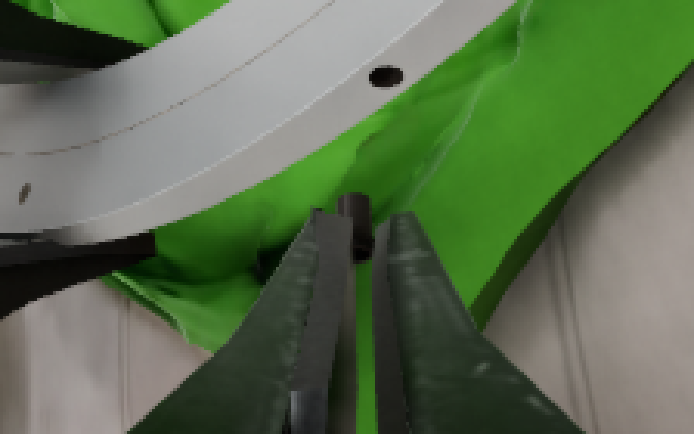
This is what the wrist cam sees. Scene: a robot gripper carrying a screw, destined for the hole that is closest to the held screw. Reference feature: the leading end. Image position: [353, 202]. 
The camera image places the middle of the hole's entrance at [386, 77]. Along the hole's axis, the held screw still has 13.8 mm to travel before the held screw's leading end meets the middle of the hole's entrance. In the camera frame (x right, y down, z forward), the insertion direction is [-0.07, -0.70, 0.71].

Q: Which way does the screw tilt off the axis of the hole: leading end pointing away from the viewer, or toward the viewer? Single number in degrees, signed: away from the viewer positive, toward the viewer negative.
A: 0

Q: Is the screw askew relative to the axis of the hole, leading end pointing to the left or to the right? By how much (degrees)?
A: 0°

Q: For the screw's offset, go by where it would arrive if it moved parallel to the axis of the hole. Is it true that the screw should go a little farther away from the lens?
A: No

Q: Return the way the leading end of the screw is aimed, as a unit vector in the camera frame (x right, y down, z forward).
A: [-0.07, -0.70, 0.71]
